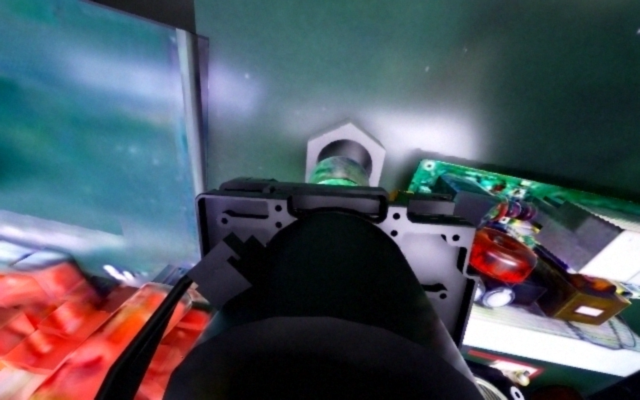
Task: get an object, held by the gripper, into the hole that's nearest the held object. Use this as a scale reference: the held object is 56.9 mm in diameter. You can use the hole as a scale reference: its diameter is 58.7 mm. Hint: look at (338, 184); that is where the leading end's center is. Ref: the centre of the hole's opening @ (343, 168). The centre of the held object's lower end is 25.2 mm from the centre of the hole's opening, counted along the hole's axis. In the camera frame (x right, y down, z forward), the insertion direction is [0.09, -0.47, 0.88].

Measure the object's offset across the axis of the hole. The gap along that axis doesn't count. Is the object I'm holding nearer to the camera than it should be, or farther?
It's farther than it should be.

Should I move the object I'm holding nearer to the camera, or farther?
I should move it nearer.

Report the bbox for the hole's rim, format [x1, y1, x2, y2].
[315, 139, 372, 193]

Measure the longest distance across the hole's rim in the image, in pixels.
57 px

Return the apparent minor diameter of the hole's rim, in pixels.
54 px

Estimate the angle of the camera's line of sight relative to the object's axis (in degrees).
25 deg

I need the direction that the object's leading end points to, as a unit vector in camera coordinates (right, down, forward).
[0.11, -0.48, 0.87]

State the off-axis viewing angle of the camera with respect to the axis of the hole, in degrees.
19 deg

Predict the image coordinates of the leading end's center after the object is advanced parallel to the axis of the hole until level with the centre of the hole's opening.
(338, 175)
